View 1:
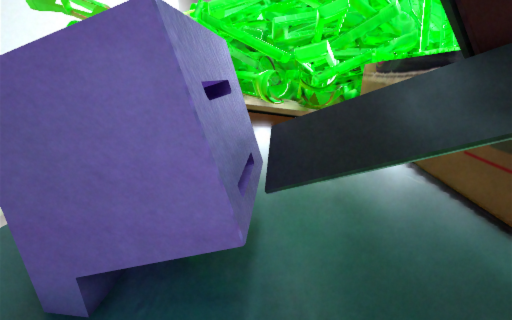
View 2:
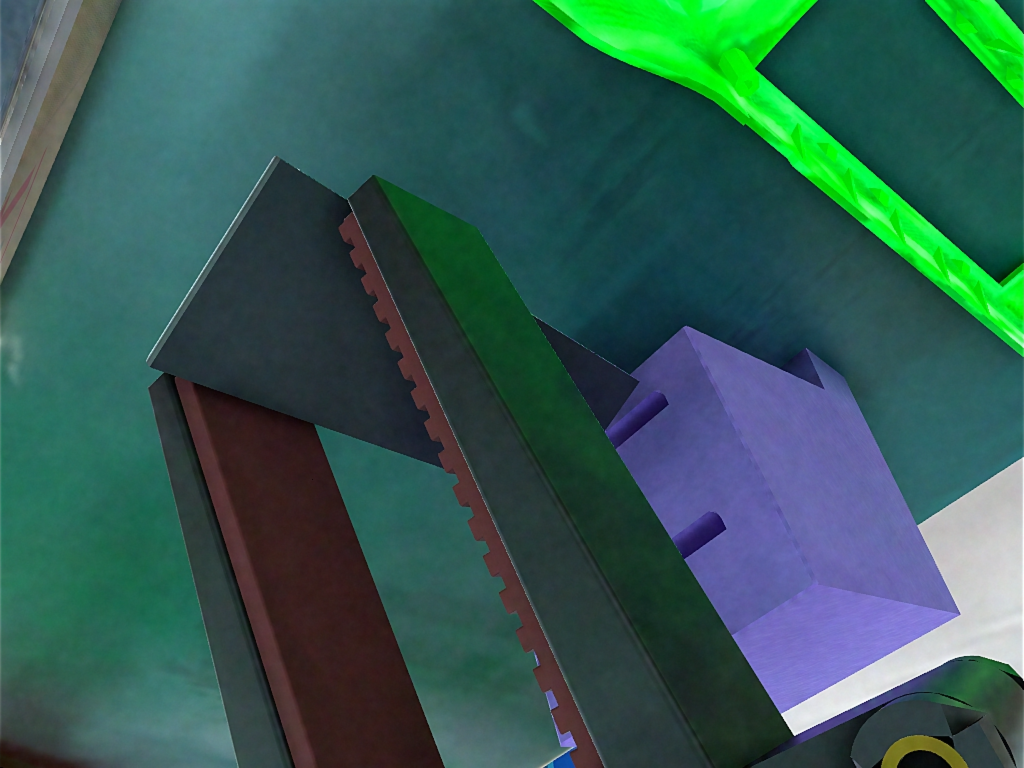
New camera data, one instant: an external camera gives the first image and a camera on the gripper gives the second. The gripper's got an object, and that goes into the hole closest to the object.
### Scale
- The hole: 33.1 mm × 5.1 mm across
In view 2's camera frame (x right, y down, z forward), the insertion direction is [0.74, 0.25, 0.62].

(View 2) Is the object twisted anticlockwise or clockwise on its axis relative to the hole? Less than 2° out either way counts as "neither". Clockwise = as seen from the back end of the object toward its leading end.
Anticlockwise
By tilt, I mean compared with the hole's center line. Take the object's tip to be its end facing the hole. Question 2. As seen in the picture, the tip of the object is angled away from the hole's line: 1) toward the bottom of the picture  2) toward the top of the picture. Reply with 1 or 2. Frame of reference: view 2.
1
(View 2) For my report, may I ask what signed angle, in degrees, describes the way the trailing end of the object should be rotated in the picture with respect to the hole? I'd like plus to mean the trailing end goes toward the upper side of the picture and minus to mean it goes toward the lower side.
-4.8°
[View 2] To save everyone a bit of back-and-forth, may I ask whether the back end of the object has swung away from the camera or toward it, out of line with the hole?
Toward
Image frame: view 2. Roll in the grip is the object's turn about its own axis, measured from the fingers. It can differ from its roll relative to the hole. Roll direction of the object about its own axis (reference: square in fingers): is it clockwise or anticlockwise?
Anticlockwise
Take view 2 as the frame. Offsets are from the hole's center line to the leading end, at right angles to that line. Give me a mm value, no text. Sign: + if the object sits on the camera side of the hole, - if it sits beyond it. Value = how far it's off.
4
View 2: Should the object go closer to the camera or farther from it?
Farther
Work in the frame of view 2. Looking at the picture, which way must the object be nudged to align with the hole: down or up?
Up
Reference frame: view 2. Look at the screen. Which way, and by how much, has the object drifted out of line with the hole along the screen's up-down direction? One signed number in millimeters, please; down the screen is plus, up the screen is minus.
+1 mm
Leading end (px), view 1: [270, 157]
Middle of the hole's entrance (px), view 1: [247, 171]
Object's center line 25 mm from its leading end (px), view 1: [346, 134]
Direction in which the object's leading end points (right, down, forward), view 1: [-0.88, 0.26, 0.39]
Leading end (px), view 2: [590, 440]
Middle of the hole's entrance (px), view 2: [609, 441]
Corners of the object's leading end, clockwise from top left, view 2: [630, 374], [639, 381], [551, 505], [542, 497]
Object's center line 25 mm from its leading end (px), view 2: [520, 407]
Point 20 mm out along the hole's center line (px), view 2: [542, 420]
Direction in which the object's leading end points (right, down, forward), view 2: [0.58, 0.29, 0.76]
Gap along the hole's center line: 10 mm
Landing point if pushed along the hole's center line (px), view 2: [621, 450]
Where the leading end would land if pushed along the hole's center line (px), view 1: [243, 163]
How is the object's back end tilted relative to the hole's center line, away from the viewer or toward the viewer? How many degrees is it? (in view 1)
12.5° toward
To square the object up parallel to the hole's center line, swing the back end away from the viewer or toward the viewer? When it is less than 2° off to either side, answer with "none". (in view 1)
Away
